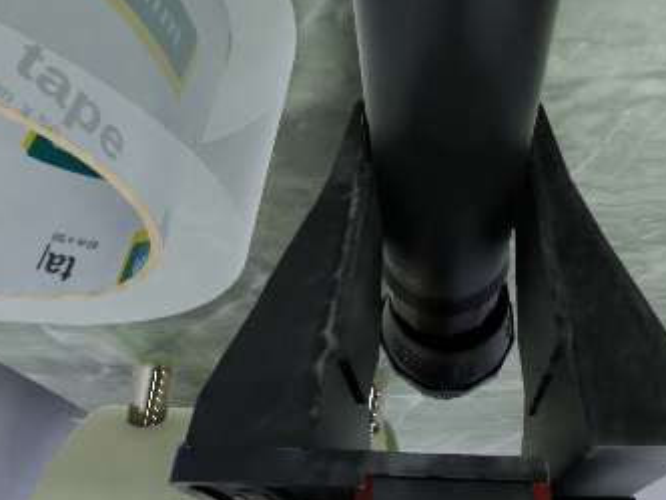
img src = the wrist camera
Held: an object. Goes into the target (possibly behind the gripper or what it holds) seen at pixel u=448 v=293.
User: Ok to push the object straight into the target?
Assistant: Not yet. Move the object 2 mm to the right and 2 mm nearer to the camera. Then guide it straight in.
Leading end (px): [443, 281]
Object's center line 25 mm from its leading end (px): [444, 245]
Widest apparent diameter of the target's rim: 119 px
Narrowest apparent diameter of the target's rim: 110 px
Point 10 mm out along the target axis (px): [450, 279]
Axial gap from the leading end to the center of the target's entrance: 4 mm
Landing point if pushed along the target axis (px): [442, 286]
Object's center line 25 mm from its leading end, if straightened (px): [445, 243]
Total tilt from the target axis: 2°
